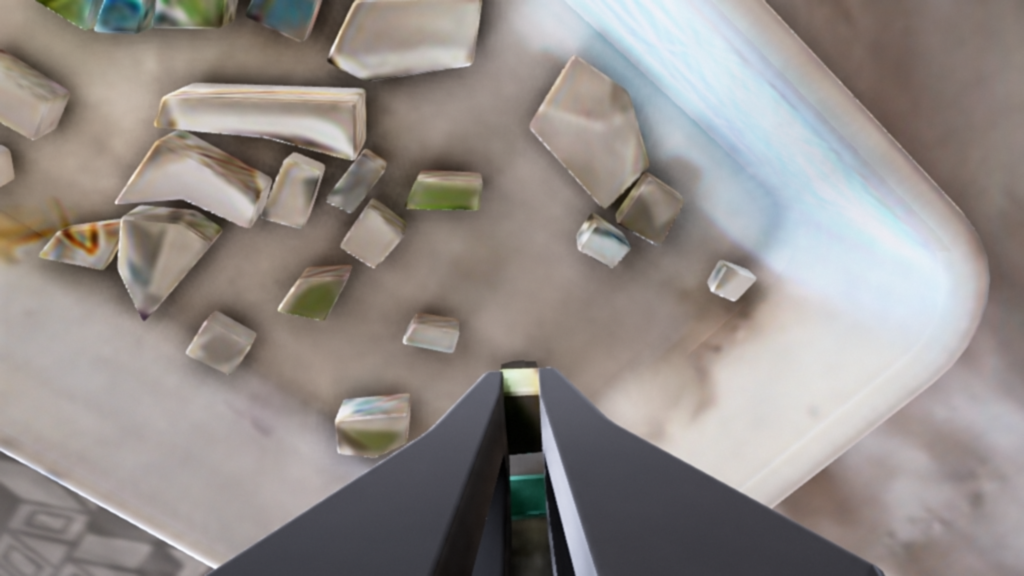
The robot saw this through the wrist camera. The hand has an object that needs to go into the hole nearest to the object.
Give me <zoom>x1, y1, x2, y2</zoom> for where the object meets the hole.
<zoom>430, 320, 630, 520</zoom>
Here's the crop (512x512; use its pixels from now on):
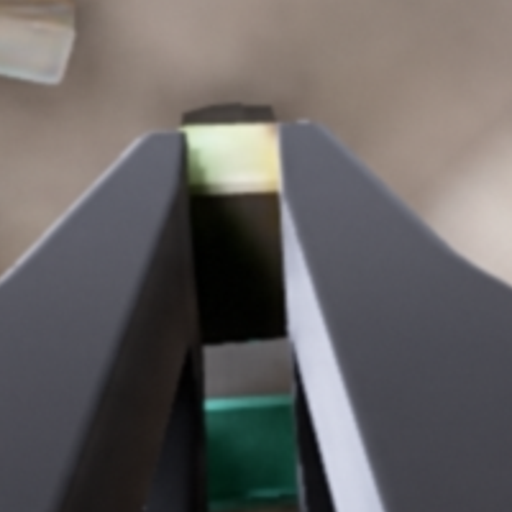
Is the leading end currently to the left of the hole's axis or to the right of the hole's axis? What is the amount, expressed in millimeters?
0.5 mm right
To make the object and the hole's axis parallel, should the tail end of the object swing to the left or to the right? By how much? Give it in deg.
1° left
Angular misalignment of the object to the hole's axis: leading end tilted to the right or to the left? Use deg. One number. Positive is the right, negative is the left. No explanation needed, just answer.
-1
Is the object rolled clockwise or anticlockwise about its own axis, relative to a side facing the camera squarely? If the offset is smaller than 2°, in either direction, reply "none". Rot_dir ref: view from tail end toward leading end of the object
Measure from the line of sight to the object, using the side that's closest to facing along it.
none
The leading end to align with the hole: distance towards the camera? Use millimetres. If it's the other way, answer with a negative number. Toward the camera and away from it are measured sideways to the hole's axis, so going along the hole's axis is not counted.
4.0
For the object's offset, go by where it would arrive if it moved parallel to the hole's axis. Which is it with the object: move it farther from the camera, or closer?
Move it closer to the camera, 4.0 mm.
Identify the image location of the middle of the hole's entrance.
(249, 450)
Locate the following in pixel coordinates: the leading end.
(243, 310)
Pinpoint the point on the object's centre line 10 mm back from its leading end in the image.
(233, 186)
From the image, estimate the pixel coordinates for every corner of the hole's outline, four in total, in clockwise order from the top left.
(190, 411), (302, 401), (312, 493), (192, 503)
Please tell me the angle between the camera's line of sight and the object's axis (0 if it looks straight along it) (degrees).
52
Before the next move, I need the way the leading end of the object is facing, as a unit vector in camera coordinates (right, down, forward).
[0.07, 0.90, 0.43]
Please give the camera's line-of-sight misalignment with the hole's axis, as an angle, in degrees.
47
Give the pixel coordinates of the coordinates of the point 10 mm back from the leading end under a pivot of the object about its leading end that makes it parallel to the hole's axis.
(231, 188)
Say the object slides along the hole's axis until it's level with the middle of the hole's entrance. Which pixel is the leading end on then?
(252, 410)
